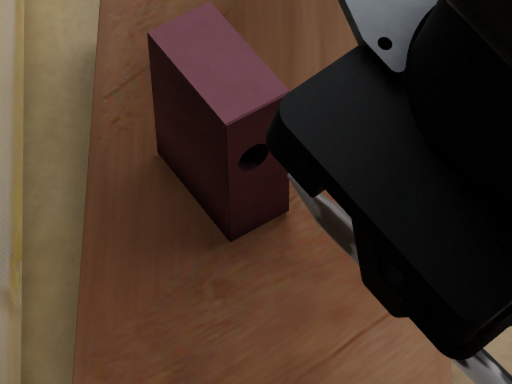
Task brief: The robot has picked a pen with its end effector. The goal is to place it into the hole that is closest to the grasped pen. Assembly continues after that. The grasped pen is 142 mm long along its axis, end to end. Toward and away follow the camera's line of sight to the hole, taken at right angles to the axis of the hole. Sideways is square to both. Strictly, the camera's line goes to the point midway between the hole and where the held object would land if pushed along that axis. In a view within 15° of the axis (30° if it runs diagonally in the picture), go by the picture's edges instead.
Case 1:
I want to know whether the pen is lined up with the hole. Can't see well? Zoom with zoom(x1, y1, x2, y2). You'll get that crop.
zoom(210, 40, 420, 250)
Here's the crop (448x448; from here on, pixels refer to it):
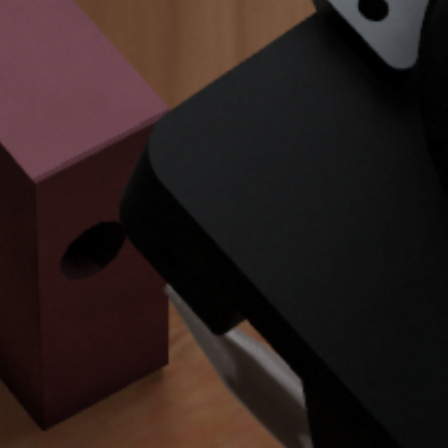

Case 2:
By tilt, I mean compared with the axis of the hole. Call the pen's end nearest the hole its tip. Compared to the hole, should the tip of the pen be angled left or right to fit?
Right.

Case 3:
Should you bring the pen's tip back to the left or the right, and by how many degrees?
The right, 4.4°

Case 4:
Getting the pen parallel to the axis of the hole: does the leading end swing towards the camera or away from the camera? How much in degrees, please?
13.1 degrees away

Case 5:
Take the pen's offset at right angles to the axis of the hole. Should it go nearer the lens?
No

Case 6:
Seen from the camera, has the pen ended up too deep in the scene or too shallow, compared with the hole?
Too shallow
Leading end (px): (166,287)
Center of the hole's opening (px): (92,250)
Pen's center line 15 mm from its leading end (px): (244,365)
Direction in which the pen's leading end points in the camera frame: [-0.67, -0.68, 0.30]
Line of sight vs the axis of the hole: 58.5 degrees
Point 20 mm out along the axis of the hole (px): (176,350)
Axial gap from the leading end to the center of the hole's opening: 15 mm
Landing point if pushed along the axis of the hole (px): (102,212)
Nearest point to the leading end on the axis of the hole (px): (156,325)
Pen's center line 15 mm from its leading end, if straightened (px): (231,363)
